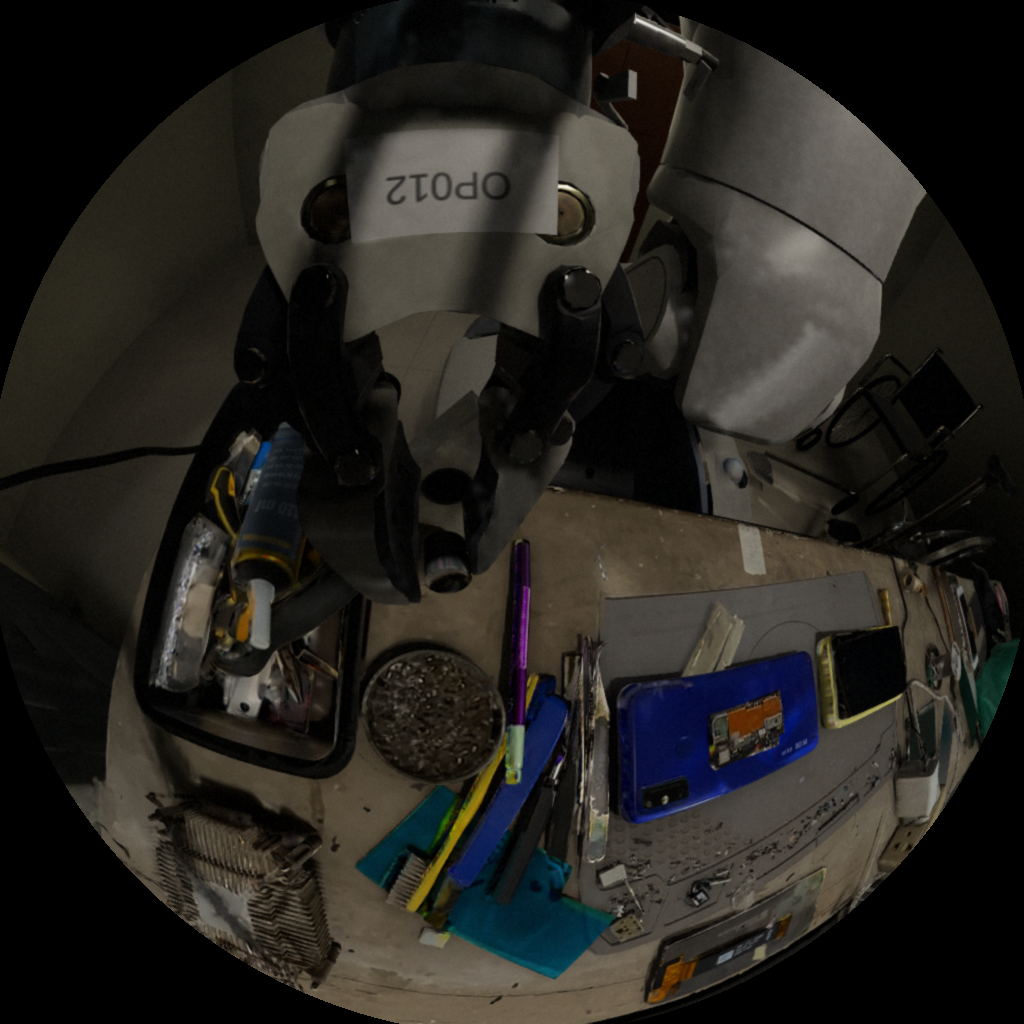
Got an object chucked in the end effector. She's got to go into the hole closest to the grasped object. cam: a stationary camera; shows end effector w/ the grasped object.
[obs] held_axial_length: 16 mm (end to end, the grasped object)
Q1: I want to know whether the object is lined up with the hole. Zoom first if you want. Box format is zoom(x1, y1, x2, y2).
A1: zoom(360, 420, 570, 630)
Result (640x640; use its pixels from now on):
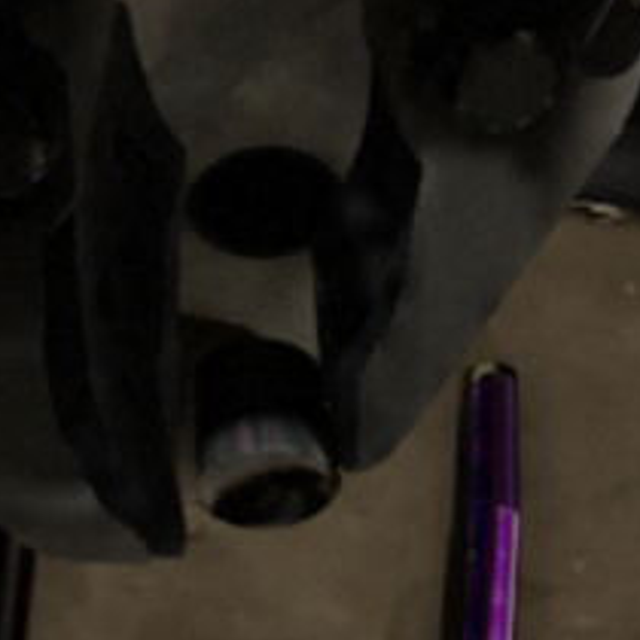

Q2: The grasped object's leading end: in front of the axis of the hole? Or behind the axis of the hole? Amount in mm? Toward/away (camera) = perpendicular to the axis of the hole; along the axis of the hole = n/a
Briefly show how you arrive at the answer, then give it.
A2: Leading end at [255, 379], hole at [266, 205]
Gap along the axis ≈ 33.8 mm
Pushed straight in, it lands at [239, 185]
Its miss has a component of 22.1 px toward the viewer
Scale that way ≈ 5.85 px/mm
Offset = 22.1 / 5.85 = 3.8 mm
Answer: 3.8 mm in front

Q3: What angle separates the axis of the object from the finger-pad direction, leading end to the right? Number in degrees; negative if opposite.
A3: 1

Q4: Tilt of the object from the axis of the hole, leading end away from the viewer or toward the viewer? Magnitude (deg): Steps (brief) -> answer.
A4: Leading end at [255, 379]
10 mm back along its center line: [262, 448]
If it were straight, that would be at [262, 452]
The difference has a component of 3.7 px toward the viewer
At about 5.91 px/mm, that's 3.7 / 5.91 = 0.6 mm
Its rear end leans asin(0.6 / 10) = 3° that way, so its leading end points away from the viewer
Answer: 3° away
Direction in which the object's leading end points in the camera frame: [-0.21, -0.64, 0.74]
